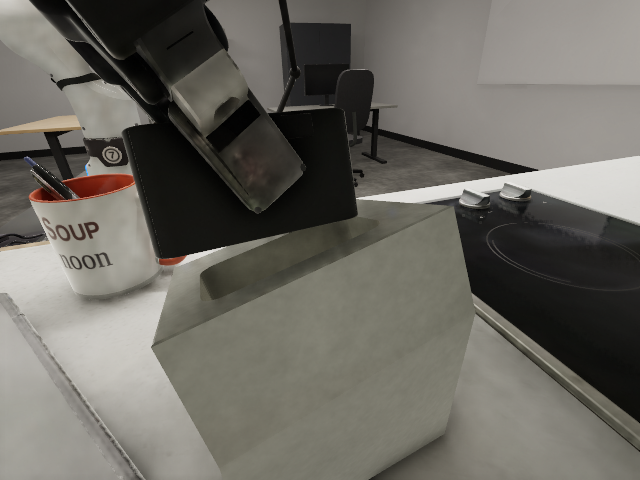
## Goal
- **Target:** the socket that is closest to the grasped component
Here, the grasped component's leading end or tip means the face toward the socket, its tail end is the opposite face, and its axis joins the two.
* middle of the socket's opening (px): [285, 248]
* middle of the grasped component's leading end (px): [259, 229]
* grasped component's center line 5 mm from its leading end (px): [256, 217]
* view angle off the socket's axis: 75°
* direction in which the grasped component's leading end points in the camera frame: [0.16, 0.97, 0.21]
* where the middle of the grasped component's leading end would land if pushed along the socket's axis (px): [269, 256]
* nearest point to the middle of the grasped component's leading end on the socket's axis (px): [275, 222]
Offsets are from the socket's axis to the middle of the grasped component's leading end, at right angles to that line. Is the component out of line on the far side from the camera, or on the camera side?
On the camera side, 2.9 mm.
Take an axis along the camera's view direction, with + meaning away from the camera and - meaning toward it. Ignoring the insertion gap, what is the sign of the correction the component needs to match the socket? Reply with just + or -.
+
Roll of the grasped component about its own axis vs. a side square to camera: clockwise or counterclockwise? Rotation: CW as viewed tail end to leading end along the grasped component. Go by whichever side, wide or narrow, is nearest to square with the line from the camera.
counterclockwise
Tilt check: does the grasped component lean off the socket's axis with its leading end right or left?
left
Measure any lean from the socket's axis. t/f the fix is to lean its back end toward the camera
true
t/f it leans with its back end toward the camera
false
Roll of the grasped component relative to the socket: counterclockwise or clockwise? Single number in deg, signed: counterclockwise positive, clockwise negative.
1
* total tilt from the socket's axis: 10°
